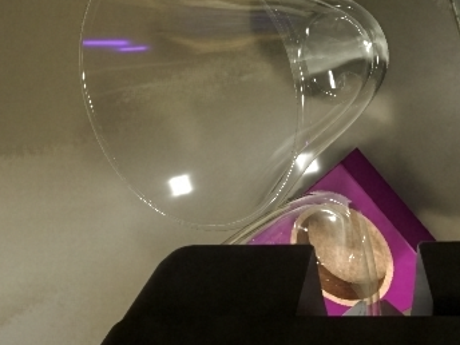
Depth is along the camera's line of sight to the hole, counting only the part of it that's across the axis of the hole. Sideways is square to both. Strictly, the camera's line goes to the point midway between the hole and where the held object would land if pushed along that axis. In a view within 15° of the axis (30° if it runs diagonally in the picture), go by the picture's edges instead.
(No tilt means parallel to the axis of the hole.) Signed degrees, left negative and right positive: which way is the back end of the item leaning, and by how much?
+9°

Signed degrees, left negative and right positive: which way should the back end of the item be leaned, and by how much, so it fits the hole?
-9°

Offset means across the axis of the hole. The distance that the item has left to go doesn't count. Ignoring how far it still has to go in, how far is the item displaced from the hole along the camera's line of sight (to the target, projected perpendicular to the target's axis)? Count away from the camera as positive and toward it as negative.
-13.2 mm

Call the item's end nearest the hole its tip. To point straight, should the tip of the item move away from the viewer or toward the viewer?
toward

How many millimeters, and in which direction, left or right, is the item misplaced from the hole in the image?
14.8 mm, left

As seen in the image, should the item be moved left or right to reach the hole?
Right
